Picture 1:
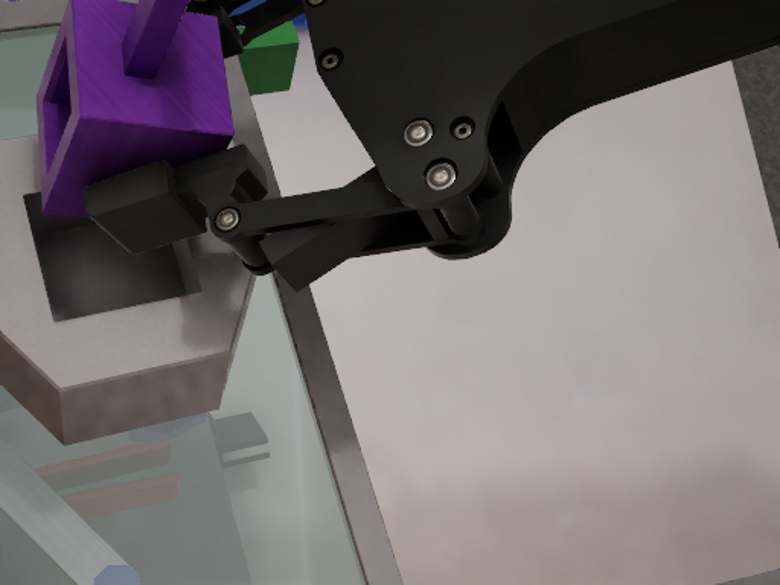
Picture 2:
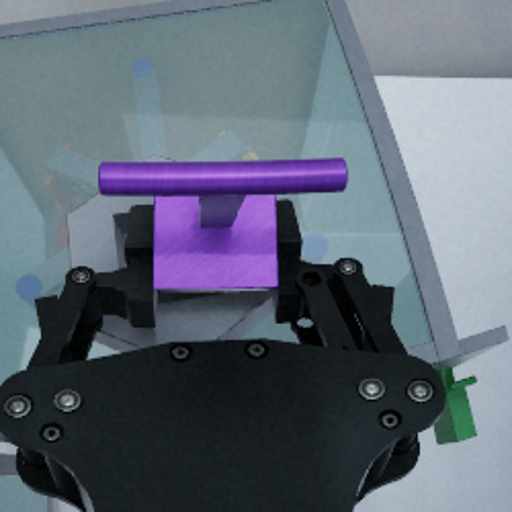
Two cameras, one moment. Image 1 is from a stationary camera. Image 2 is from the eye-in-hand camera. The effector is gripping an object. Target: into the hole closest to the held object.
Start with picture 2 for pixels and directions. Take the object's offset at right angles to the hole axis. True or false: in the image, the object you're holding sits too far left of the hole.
False

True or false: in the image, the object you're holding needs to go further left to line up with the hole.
True

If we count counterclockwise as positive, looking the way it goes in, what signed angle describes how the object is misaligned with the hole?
-9°

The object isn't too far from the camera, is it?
No, it isn't.

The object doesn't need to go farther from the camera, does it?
Yes, it does.

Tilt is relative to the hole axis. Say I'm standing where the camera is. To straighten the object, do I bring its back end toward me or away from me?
Away

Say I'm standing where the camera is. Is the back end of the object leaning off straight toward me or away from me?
Toward

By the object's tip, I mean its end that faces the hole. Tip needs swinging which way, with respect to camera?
Toward the camera.
